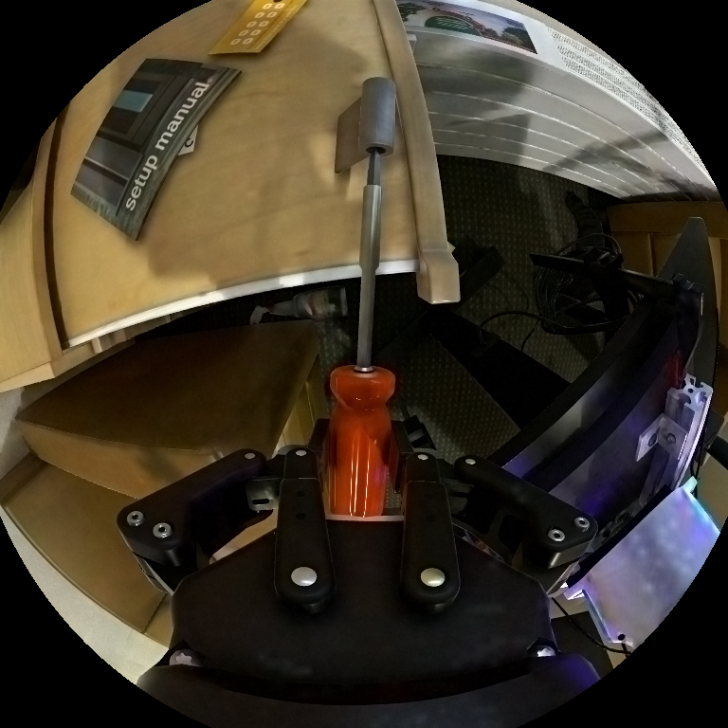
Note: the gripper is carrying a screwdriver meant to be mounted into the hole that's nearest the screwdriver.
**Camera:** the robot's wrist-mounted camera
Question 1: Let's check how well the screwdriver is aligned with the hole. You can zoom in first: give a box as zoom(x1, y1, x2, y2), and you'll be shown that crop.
zoom(330, 110, 430, 210)
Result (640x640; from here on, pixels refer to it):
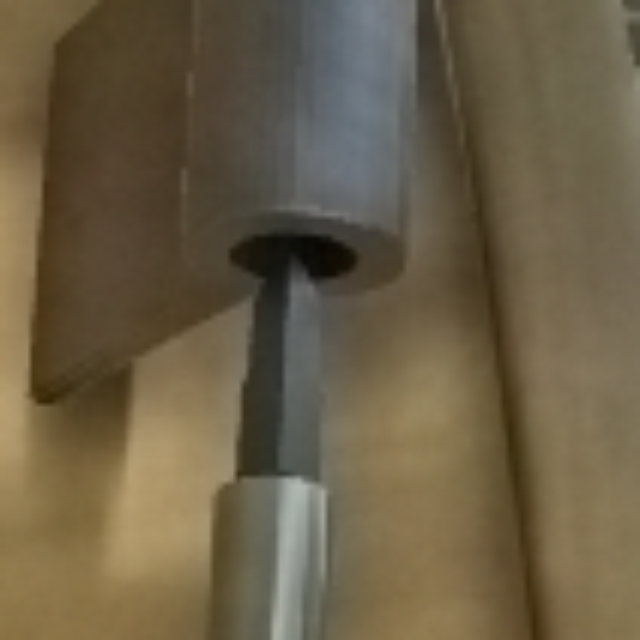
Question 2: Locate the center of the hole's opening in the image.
(294, 257)
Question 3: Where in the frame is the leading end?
(288, 261)
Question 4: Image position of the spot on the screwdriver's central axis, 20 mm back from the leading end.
(276, 481)
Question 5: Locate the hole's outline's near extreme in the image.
(295, 232)
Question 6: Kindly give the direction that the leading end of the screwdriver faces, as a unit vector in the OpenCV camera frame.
[0.05, -0.98, -0.21]
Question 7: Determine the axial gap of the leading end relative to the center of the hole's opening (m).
0.0018
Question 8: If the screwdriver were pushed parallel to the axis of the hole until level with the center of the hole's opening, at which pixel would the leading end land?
(289, 241)
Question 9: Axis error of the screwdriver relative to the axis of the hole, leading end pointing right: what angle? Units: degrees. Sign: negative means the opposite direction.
0
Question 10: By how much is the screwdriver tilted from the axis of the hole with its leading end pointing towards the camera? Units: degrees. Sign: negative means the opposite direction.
-8
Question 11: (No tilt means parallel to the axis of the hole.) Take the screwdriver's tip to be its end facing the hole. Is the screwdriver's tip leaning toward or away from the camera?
It's leaning away from the camera.
